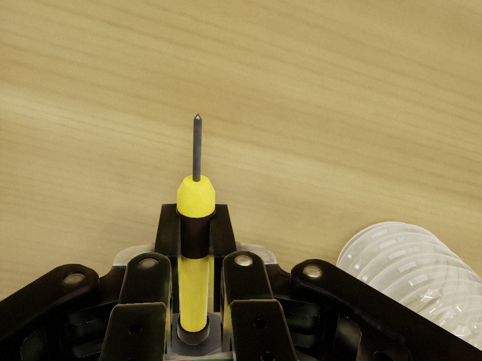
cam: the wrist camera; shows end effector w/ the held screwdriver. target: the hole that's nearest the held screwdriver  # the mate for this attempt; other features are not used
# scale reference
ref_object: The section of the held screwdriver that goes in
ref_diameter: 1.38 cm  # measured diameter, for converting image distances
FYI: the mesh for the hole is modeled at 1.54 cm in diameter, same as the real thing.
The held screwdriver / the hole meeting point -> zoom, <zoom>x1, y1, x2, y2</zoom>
<zoom>110, 191, 280, 361</zoom>
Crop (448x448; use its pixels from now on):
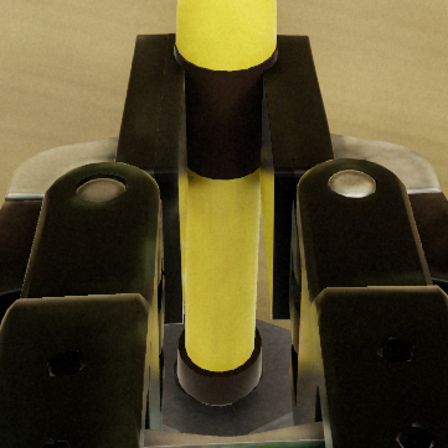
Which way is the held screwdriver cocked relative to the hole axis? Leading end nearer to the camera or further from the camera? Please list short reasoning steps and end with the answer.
If it were straight, the held screwdriver would be seen about 48° from end-on
It's seen about 39° from end-on
Its rear end leans 48 - 39 = 9° nearer to the camera, so its leading end points further from the camera
So: further
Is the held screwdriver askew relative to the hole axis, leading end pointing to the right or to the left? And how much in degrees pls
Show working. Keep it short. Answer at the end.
Leading end at (219,380)
50 mm back along its center line: (224,149)
If it were straight, that would be at (228,118)
The difference has a component of 3.0 px to the left
At about 6.82 px/mm, that's 3.0 / 6.82 = 0.4 mm
Its rear end leans asin(0.4 / 50) = 0° that way
So: 0°
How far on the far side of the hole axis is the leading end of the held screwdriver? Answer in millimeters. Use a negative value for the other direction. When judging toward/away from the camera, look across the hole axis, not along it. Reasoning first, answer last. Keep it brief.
Leading end at (219,380), hole at (218,370)
Gap along the axis ≈ 2.1 mm
Pushed straight in, it lands at (219,390)
Its miss has a component of 20.8 px nearer to the camera
Scale that way ≈ 4.18 px/mm
Offset = 20.8 / 4.18 = 5.0 mm
So: -5.0
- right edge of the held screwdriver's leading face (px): (255,380)
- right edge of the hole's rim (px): (263,369)
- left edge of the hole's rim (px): (172,370)
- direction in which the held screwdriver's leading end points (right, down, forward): [-0.07, 0.86, 0.51]
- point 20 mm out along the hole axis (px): (221,273)
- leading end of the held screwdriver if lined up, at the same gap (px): (218,360)
